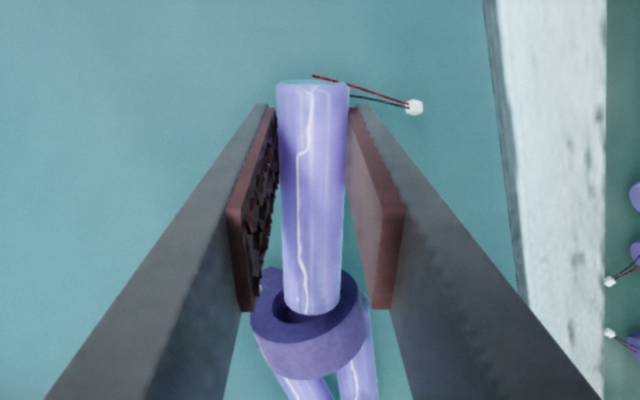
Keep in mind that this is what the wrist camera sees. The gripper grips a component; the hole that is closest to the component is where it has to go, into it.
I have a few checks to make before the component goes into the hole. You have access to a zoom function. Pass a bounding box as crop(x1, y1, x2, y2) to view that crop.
crop(150, 70, 480, 400)
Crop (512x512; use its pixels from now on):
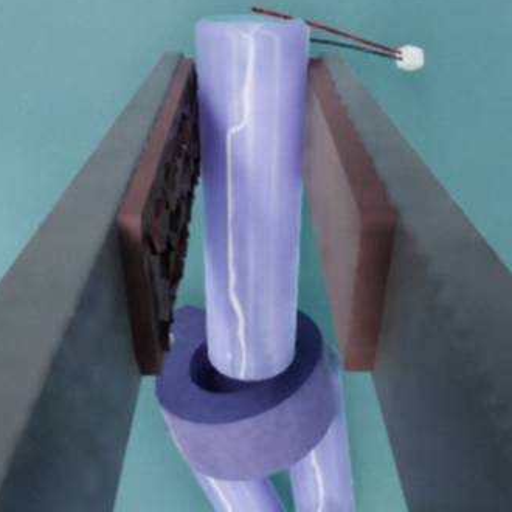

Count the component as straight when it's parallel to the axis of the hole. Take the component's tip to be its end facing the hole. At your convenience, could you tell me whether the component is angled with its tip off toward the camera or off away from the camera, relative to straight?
Away

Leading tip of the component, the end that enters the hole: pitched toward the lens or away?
Away

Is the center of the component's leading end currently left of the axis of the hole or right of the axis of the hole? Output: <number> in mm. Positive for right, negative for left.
2.9

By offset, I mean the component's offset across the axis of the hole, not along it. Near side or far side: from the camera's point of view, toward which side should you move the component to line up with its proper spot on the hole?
Far side

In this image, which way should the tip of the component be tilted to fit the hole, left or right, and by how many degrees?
Right, 14 degrees

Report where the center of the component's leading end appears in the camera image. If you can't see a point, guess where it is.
(251, 353)

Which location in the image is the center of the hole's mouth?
(237, 355)

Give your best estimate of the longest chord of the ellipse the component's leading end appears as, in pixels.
86

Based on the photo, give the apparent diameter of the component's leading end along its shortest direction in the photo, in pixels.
57

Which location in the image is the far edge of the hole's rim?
(228, 326)

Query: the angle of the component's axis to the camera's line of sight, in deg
50

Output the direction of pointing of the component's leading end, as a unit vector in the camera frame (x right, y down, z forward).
[-0.02, 0.92, 0.40]

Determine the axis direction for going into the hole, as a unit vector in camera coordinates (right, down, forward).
[0.24, 0.89, 0.39]

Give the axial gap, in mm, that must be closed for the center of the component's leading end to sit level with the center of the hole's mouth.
4.9 mm

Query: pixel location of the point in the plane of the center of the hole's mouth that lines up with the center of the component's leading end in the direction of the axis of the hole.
(256, 371)

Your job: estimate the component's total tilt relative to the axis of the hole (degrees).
15
